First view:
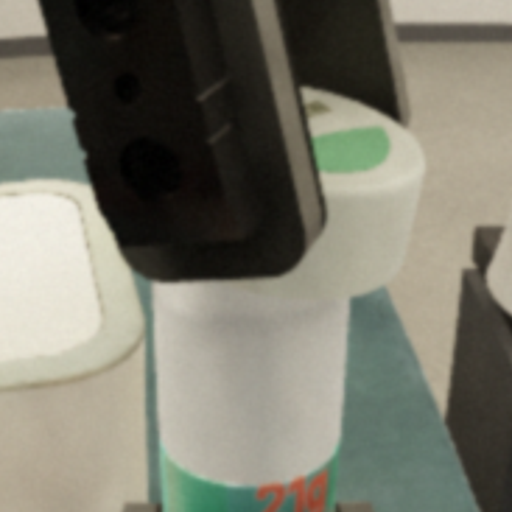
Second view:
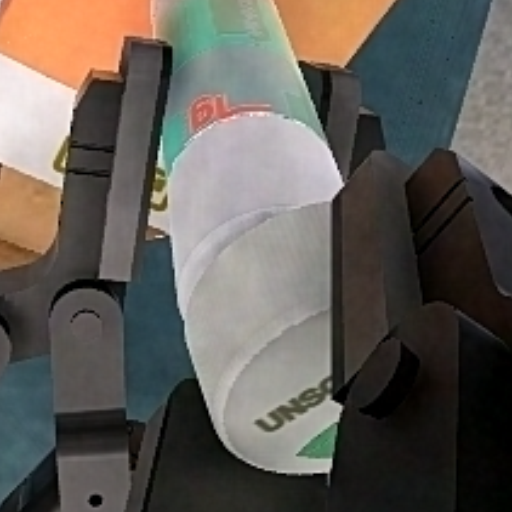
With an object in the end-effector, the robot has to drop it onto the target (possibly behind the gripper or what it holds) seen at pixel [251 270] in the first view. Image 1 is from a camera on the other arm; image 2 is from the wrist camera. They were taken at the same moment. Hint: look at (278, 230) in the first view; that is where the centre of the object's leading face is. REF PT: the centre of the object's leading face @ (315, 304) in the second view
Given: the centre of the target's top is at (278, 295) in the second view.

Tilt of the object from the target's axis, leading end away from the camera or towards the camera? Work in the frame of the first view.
away

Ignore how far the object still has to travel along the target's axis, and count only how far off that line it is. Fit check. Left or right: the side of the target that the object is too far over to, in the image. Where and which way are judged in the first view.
Right

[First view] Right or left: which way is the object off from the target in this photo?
It's off to the right.

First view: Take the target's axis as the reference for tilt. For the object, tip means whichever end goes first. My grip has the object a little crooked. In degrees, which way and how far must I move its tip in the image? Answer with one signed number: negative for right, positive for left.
-9°

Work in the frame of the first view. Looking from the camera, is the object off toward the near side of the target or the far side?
Far side

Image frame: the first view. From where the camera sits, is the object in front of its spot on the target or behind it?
behind
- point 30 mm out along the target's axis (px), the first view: (251, 32)
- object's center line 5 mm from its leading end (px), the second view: (328, 334)
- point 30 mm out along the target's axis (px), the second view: (321, 486)
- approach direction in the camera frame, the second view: [-0.18, -0.62, 0.76]
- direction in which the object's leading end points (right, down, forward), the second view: [-0.31, -0.68, 0.67]
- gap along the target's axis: 4.2 mm
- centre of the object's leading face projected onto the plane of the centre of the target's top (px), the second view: (309, 281)
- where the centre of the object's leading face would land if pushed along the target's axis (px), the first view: (277, 261)
